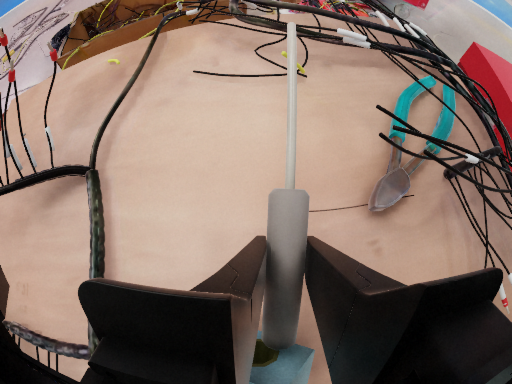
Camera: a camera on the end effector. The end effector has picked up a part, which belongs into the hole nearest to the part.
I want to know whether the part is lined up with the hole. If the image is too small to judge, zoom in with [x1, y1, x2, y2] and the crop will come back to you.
[170, 174, 380, 384]
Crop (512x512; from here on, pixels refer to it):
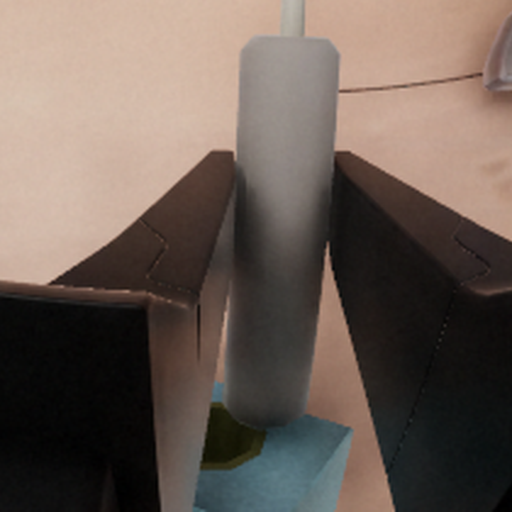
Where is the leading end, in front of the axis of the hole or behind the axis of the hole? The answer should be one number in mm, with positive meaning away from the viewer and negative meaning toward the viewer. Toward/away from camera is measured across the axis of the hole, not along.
8.2
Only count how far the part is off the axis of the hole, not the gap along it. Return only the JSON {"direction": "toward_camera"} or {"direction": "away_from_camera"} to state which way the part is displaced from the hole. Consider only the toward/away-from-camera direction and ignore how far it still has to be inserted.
{"direction": "away_from_camera"}
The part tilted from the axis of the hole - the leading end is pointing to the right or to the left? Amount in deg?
right, 1°
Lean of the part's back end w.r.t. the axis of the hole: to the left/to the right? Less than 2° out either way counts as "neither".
neither
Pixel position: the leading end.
(264, 411)
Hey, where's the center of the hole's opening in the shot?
(208, 433)
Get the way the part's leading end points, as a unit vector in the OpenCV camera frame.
[-0.04, 1.00, 0.05]
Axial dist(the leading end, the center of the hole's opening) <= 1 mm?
yes
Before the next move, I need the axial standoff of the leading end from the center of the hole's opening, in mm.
0.4 mm
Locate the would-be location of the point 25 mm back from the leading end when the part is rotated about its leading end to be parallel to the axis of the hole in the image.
(276, 304)
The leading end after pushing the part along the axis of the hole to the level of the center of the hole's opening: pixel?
(264, 412)
